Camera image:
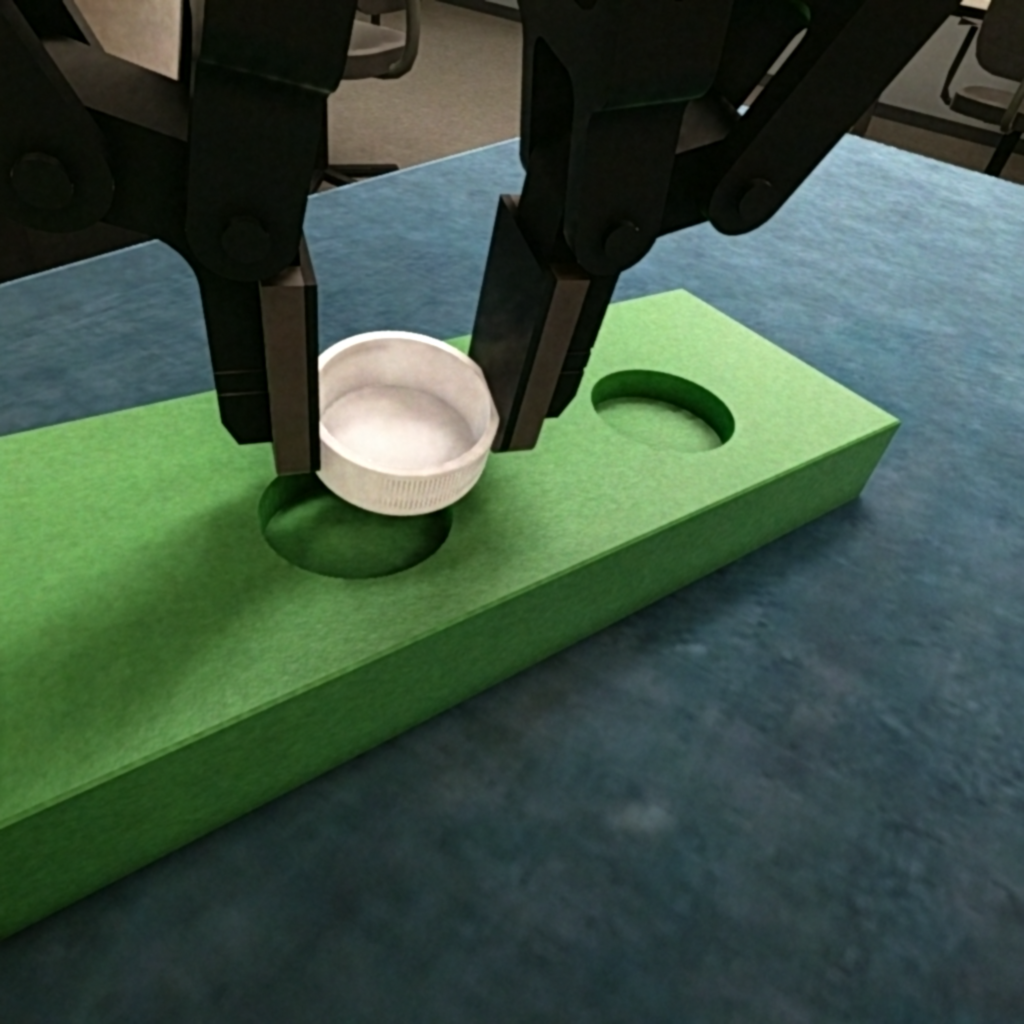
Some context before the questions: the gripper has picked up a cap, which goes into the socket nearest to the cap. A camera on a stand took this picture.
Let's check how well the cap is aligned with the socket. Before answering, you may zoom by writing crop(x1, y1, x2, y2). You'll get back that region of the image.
crop(200, 190, 640, 630)
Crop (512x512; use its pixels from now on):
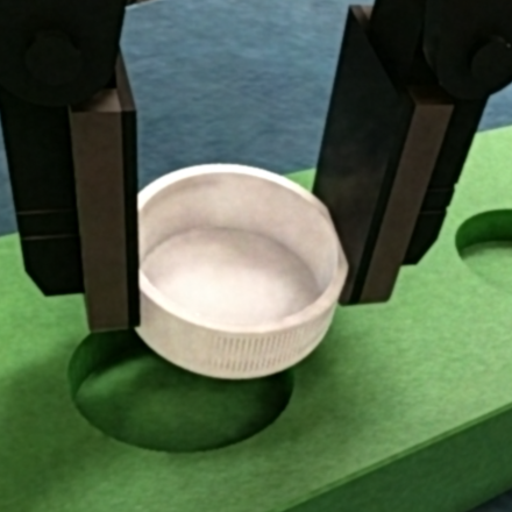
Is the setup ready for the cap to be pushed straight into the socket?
No. Tilt the cap's tail end 3 degrees to the left and 13 degrees further from the camera, pivoting on its bottom. Move the cap 6.5 mm to the left and 9.4 mm nearer to the camera. Then push it straight in.
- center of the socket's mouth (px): (183, 371)
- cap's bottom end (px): (228, 301)
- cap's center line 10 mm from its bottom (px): (235, 257)
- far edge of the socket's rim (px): (187, 303)
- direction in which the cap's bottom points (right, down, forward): [-0.21, 0.57, 0.79]
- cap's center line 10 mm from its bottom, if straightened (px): (231, 247)
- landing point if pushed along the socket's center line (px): (227, 333)
